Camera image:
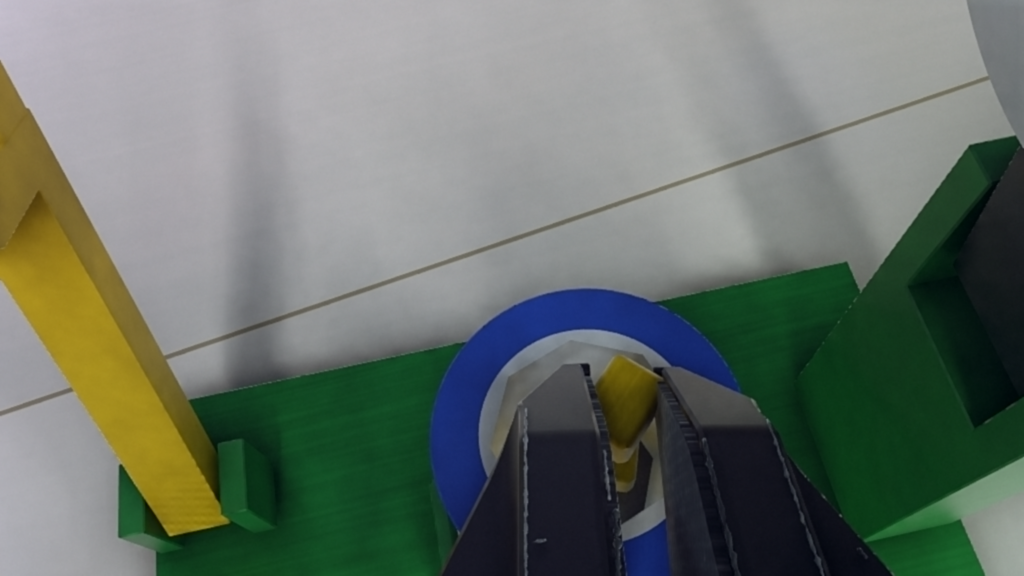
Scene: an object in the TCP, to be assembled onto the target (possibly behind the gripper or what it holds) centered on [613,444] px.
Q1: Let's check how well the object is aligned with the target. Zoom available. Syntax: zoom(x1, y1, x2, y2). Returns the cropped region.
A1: zoom(510, 320, 740, 550)
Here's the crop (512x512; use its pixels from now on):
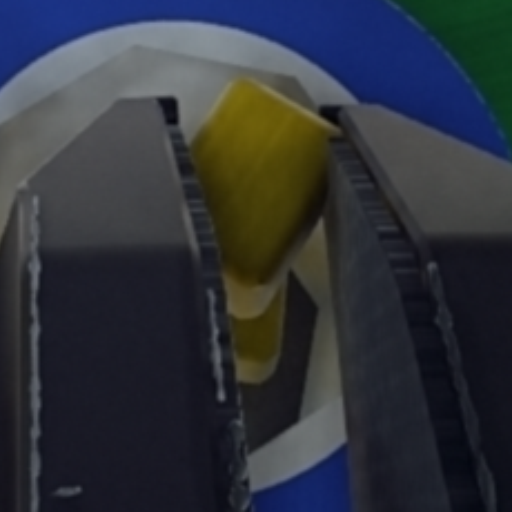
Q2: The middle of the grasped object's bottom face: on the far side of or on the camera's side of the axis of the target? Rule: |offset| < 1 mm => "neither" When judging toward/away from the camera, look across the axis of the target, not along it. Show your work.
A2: Bottom at (241, 219), target at (229, 277)
Gap along the axis ≈ 20.4 mm
Pushed straight on, it lands at (223, 307)
Its miss has a component of 30.1 px towards the camera
Scale that way ≈ 13.98 px/mm
Offset = 30.1 / 13.98 = 2.2 mm
So: camera's side
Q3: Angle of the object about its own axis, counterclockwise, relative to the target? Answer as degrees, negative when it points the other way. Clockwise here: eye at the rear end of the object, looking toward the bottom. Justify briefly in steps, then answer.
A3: Across its bottom, its midline runs from (183, 184) to (299, 255)
Matched to the target, that would run from (174, 210) to (308, 228)
So it's rolled about 25° clockwise
So: -25
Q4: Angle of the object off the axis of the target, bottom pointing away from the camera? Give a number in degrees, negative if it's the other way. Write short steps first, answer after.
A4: Bottom at (241, 219)
10 mm back along its center line: (252, 164)
If it were straight, that would be at (252, 165)
The difference has a component of 0.8 px away from the camera
At about 17.26 px/mm, that's 0.8 / 17.26 = 0.0 mm
Its rear end leans asin(0.0 / 10) = 0° that way
So: 0
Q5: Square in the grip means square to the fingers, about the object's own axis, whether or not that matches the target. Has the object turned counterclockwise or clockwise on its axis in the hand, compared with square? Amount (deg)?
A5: 34° clockwise
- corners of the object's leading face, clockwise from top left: (230, 112), (345, 180), (252, 332), (135, 259)
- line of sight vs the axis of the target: 16°
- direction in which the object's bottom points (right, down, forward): [0.05, 0.44, 0.89]
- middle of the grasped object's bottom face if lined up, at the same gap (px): (248, 185)
